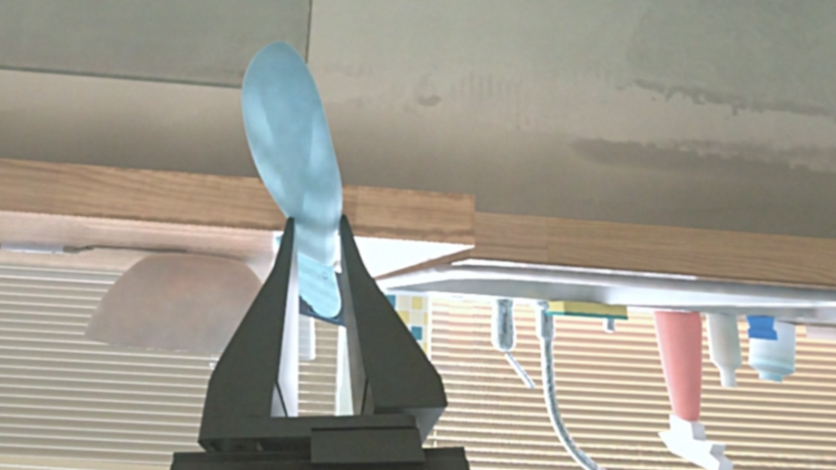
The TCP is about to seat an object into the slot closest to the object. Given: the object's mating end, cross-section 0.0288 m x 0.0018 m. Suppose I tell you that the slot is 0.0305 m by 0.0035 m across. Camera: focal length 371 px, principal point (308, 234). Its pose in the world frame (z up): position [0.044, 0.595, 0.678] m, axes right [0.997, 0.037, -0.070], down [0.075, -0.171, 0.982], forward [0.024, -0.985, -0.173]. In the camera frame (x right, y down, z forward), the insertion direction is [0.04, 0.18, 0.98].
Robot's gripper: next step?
Tilt the object's tail end 14° down in the image, pivoting on its leading end. Twist it 4° counterclockwise, as seen from its tail end. Then guide it straight in.
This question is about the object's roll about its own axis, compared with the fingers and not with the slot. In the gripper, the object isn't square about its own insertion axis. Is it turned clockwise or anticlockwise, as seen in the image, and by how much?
clockwise, 23°
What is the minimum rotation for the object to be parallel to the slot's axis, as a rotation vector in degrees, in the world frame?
[14, 1, -3]
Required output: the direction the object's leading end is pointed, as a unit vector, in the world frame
[0.12, -0.96, 0.25]
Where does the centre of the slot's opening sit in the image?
(323, 315)
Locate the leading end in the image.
(323, 315)
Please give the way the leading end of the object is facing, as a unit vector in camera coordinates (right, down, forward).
[0.07, 0.41, 0.91]
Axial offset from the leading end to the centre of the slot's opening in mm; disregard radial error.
Unclear when looking along the axis: probably 0 to 11 mm. A side view would settle it.
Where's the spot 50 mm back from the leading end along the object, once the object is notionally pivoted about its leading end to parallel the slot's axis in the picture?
(323, 317)
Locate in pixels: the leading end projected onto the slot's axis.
(323, 315)
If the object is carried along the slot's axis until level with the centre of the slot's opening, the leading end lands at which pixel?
(323, 315)
